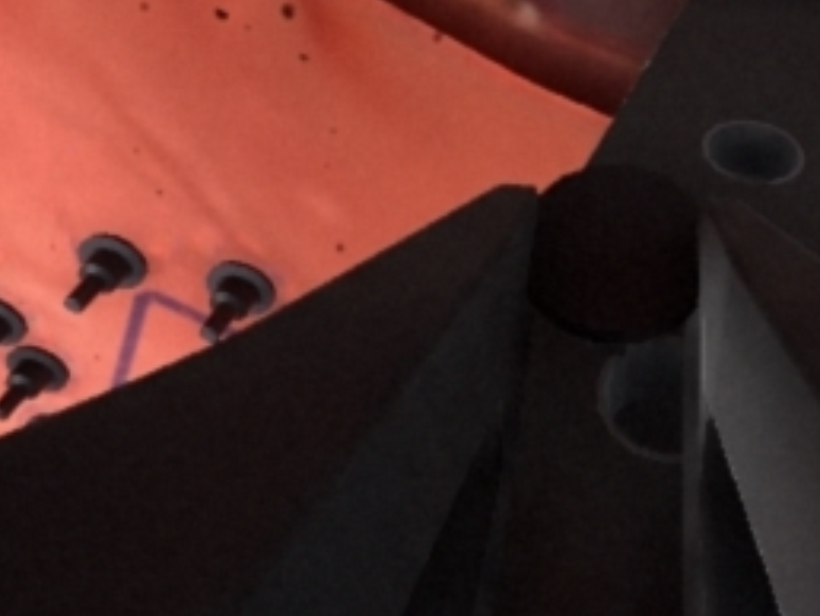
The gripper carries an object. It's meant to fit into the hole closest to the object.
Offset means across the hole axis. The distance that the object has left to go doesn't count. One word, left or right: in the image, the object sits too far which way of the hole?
left
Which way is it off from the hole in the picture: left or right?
Left
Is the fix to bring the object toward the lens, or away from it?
Away from the lens, 2 mm.
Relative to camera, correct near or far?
Far
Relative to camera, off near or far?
Near
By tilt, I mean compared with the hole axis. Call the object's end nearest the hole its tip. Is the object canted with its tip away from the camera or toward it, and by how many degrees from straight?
Tip away from the camera, 12°
